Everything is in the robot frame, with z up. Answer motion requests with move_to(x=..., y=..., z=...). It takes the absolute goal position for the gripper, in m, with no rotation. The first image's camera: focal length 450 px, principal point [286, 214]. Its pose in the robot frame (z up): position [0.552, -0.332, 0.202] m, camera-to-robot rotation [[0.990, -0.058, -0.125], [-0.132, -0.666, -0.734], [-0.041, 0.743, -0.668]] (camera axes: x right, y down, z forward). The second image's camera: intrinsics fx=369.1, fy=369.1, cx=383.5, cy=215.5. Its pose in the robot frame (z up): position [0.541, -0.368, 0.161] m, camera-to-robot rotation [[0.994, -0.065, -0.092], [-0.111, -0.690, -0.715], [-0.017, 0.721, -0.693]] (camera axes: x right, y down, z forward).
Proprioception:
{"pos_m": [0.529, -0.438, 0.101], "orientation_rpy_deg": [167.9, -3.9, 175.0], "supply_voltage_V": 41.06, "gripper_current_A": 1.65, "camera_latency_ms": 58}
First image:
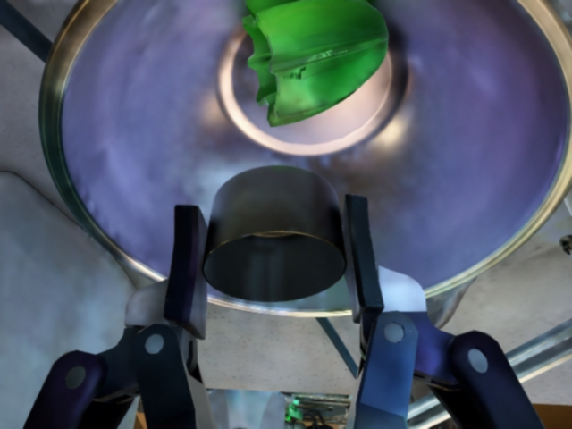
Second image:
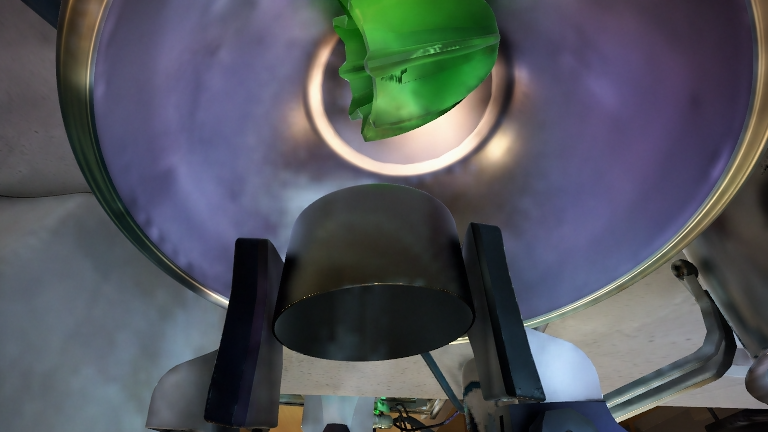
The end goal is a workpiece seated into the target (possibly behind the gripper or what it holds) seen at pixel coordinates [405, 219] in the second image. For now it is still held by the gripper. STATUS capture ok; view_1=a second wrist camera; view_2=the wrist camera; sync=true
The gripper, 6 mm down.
move_to(x=0.529, y=-0.438, z=0.095)
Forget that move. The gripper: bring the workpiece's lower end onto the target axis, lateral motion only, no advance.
move_to(x=0.536, y=-0.456, z=0.101)
